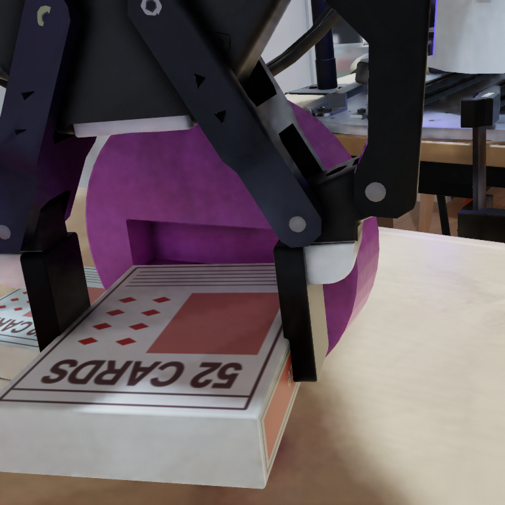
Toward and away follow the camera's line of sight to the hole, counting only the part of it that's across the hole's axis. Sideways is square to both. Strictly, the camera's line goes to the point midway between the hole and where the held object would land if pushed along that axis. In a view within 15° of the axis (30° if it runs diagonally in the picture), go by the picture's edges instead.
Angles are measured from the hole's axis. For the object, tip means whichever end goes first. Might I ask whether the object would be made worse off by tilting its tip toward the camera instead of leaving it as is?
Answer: No

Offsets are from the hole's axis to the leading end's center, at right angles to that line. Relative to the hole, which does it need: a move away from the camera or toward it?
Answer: away

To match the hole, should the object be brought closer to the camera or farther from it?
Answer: Farther

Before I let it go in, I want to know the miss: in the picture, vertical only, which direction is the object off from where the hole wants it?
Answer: Down
